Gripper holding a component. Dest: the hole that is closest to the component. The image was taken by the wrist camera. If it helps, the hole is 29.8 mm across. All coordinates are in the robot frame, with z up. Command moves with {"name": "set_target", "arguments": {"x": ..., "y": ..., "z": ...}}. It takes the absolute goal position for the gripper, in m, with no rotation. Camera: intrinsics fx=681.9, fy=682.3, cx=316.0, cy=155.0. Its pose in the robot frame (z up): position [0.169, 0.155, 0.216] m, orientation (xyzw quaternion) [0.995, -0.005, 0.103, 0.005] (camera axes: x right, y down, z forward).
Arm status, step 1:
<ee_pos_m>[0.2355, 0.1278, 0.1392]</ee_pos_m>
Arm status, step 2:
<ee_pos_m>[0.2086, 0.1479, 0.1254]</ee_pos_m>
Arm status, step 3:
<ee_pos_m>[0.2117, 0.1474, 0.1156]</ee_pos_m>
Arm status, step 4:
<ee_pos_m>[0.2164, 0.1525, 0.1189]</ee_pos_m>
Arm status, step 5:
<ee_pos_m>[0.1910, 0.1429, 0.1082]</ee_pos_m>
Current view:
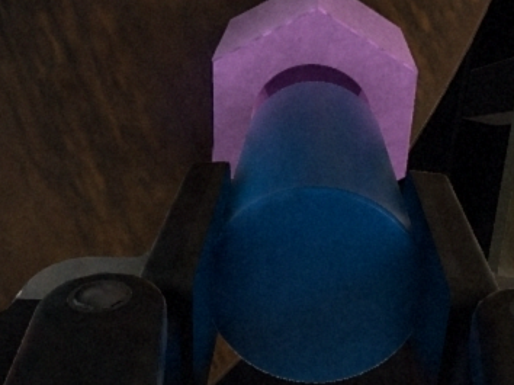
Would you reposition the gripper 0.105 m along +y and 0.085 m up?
{"name": "set_target", "arguments": {"x": 0.1910, "y": 0.2479, "z": 0.1932}}
